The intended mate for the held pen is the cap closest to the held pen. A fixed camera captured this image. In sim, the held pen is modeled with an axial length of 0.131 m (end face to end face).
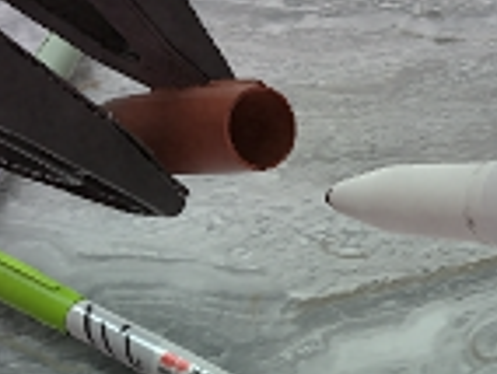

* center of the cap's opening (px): [261, 128]
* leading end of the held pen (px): [328, 197]
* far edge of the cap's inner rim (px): [293, 128]
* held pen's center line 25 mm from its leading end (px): [471, 202]
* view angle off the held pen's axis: 37°
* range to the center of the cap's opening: 14.9 cm
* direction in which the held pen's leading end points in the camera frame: [-0.57, 0.05, 0.82]
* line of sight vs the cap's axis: 33°
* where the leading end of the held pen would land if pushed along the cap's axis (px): [294, 195]
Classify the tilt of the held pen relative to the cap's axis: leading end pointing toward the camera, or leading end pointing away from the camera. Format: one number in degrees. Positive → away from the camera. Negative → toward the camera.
-1
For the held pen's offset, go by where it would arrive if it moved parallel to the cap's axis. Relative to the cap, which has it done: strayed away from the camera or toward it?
away
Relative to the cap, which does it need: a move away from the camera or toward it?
toward
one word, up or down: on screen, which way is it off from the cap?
down
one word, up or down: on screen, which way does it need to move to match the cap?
up
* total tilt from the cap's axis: 1°
